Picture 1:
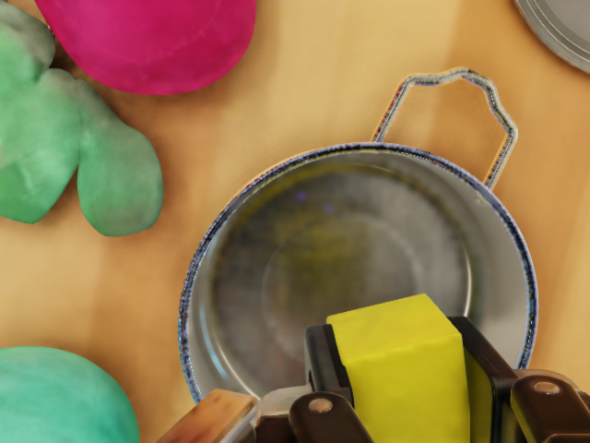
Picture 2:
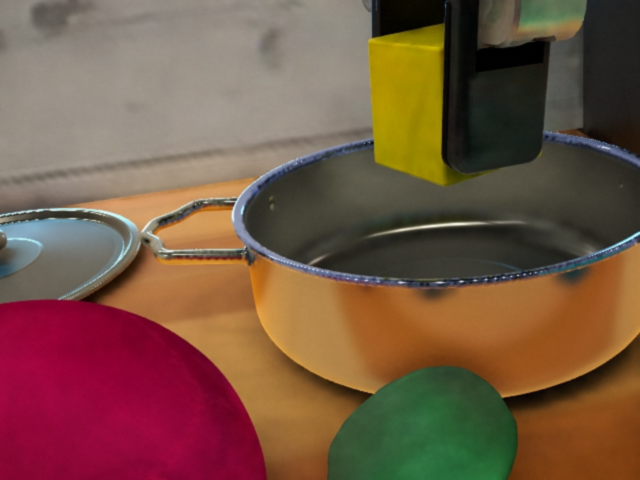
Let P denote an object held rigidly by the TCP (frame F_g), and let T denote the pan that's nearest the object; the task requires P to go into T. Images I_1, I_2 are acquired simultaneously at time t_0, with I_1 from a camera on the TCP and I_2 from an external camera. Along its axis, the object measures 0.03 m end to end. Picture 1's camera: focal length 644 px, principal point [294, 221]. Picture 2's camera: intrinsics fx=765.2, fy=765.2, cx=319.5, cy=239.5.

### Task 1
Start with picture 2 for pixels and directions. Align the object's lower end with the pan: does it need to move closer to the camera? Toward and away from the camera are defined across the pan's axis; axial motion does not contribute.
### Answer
Yes

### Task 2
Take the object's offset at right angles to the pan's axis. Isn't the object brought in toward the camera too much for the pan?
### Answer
No
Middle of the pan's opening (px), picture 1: [364, 327]
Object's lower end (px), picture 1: [383, 354]
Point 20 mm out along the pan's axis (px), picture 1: [383, 356]
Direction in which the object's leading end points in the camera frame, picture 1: [-0.13, -0.18, 0.98]
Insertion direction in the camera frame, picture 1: [-0.12, -0.19, 0.97]
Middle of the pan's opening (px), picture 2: [442, 186]
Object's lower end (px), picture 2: [456, 160]
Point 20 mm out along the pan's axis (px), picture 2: [438, 102]
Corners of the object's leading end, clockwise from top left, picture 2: [374, 163], [467, 137], [542, 157], [442, 189]
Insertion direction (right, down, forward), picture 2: [0.10, 0.92, 0.39]
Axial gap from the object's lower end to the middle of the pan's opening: 4.0 mm
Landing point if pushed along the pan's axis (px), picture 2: [456, 176]
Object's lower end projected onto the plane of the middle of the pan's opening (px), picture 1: [379, 348]

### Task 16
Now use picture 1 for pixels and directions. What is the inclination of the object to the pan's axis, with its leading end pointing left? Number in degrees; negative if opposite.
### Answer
+1

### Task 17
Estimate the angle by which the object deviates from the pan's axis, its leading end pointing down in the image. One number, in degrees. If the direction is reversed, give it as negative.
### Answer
+1
